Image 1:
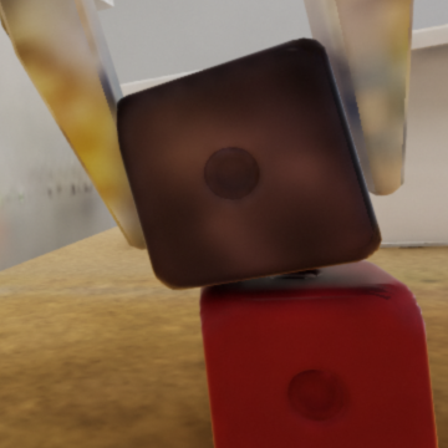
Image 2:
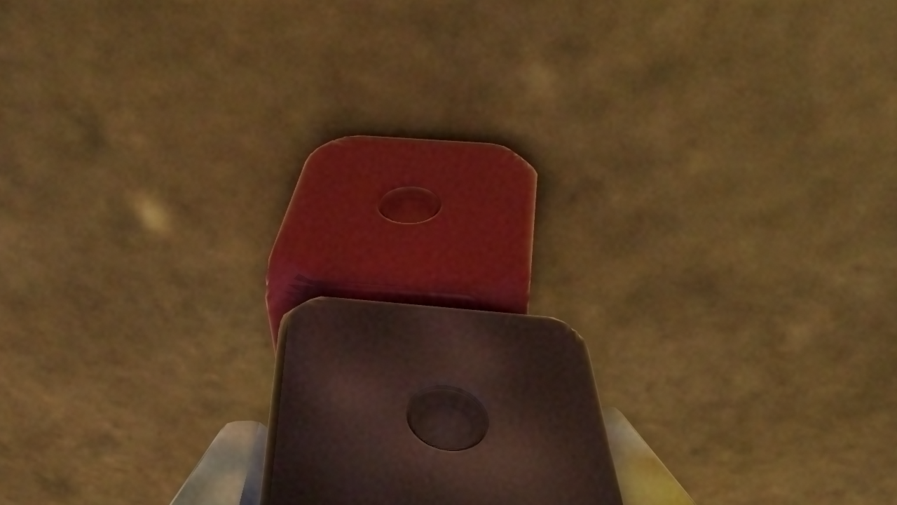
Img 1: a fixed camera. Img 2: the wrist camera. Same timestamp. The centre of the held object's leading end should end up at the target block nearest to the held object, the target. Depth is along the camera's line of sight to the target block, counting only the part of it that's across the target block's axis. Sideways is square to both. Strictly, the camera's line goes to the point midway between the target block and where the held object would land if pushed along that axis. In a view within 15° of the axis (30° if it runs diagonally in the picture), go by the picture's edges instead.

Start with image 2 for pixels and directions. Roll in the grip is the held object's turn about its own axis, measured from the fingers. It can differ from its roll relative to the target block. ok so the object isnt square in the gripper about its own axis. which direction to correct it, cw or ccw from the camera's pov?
ccw

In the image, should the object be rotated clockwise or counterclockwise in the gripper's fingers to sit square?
counterclockwise

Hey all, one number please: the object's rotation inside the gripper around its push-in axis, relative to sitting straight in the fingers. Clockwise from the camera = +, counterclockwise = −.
10°

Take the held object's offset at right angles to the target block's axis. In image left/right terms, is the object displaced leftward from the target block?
No

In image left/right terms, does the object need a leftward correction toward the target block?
Yes

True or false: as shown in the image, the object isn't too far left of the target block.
True

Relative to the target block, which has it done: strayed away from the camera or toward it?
toward

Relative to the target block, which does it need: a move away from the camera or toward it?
away

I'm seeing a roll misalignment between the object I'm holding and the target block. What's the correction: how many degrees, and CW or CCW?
10° CCW

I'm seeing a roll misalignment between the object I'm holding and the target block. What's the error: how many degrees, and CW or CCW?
10° CW

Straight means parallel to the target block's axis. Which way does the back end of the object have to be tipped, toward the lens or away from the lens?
Away from the lens

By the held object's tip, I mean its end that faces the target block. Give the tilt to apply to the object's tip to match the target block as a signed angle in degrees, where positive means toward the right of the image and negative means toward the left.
+9°

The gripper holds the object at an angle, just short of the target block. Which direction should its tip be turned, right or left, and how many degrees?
Right, 9 degrees
